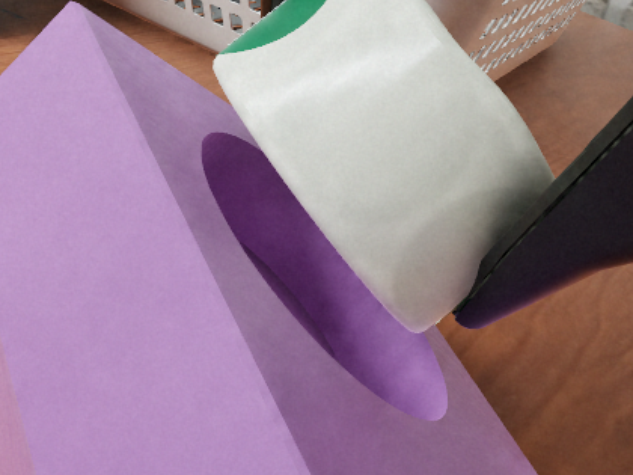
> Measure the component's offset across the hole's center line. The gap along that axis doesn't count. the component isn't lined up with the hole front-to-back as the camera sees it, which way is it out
back, away from the camera
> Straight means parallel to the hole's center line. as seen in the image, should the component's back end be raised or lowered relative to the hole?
it should be raised.
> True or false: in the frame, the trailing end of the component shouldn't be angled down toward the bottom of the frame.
True
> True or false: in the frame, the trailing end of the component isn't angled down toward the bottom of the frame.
False
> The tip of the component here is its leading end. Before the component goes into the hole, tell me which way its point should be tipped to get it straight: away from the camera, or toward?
Away
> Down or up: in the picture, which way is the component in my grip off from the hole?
up
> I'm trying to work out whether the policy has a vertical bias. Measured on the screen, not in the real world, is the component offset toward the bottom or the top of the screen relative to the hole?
Top
